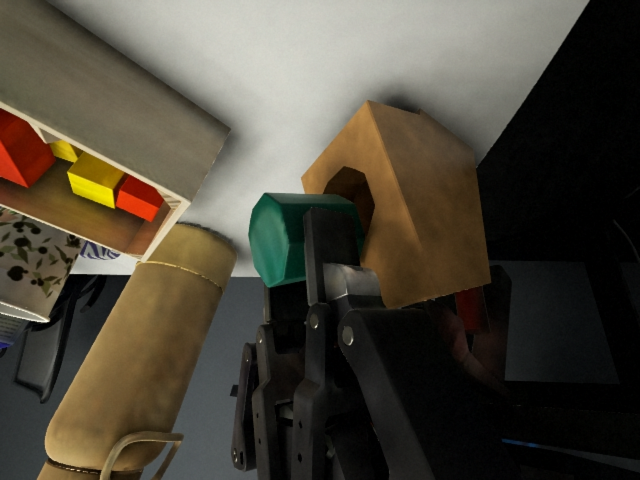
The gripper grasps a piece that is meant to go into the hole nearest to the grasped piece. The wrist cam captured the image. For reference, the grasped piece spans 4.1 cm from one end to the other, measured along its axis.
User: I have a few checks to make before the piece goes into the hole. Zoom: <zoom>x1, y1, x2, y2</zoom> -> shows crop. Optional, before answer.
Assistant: <zoom>190, 90, 450, 350</zoom>
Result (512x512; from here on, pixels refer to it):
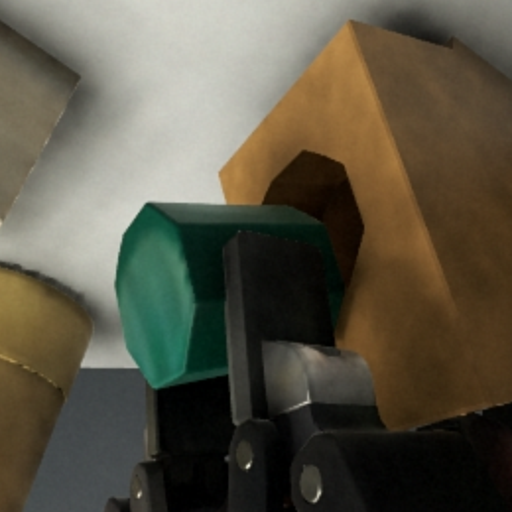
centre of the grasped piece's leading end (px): (292, 286)
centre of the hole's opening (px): (303, 232)
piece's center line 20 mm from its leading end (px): (226, 290)
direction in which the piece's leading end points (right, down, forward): [0.82, -0.06, 0.57]
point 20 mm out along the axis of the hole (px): (239, 231)
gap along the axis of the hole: 3.3 mm
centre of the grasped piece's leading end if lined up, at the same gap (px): (293, 232)
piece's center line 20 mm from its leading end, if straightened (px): (226, 289)
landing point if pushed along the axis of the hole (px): (302, 285)
